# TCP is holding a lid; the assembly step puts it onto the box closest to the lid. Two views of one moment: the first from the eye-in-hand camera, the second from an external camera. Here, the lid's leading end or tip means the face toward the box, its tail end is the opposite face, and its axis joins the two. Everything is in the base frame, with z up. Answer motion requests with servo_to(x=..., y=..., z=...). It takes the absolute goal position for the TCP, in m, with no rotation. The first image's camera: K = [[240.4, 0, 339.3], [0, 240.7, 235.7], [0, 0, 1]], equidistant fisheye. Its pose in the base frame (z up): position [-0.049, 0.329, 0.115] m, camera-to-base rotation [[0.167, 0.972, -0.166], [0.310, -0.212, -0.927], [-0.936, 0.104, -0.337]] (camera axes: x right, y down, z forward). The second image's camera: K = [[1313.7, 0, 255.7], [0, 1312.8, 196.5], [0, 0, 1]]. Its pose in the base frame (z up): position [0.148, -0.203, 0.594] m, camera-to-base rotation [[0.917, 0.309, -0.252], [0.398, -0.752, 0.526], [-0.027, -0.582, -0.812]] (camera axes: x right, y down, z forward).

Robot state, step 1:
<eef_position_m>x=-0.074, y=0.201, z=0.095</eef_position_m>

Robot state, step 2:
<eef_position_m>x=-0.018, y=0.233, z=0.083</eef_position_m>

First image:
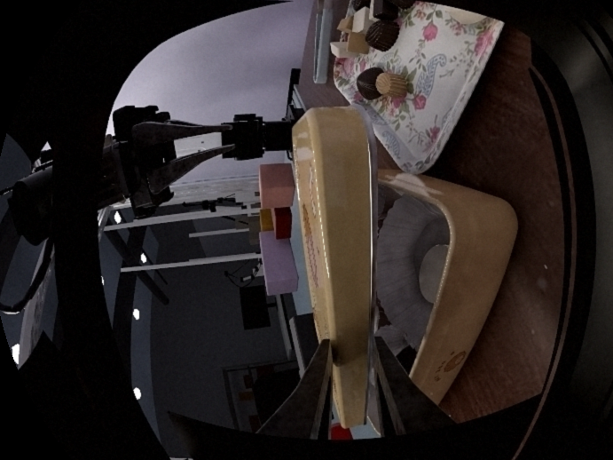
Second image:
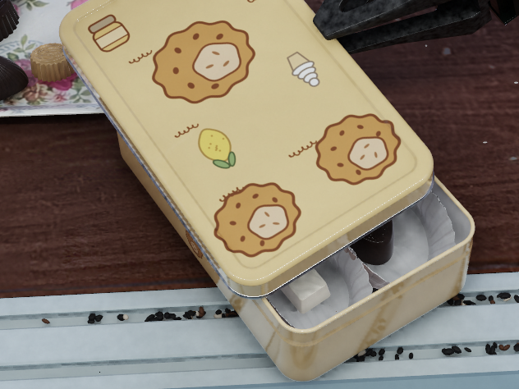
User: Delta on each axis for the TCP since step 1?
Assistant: x=0.056, y=0.032, z=-0.012
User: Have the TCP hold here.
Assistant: servo_to(x=-0.018, y=0.233, z=0.083)
